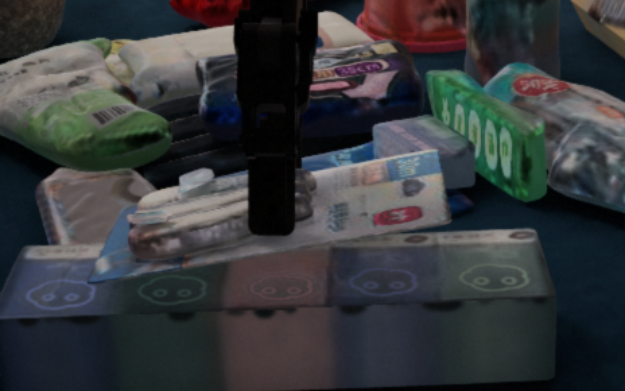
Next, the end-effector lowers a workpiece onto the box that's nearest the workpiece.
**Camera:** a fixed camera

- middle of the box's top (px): (277, 270)
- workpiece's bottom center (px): (273, 216)
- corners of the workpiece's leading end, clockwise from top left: (123, 209), (438, 150), (452, 223), (79, 293)
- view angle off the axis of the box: 61.3°
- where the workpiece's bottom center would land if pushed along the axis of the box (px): (277, 265)
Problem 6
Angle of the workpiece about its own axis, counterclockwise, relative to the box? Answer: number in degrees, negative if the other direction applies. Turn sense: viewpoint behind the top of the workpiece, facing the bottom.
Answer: 1.2
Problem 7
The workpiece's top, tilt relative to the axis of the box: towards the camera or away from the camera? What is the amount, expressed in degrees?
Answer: away, 9.9°
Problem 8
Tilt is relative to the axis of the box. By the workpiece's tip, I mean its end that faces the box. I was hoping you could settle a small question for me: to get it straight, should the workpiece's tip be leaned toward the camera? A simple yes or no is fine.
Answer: No
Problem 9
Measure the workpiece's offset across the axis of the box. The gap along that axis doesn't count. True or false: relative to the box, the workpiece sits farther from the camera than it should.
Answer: True
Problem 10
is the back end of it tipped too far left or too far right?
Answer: left
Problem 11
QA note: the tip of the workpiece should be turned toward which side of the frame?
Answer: Left
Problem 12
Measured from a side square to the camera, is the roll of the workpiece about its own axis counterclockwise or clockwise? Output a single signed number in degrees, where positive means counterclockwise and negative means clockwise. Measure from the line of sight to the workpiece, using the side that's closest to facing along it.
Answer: -7.0
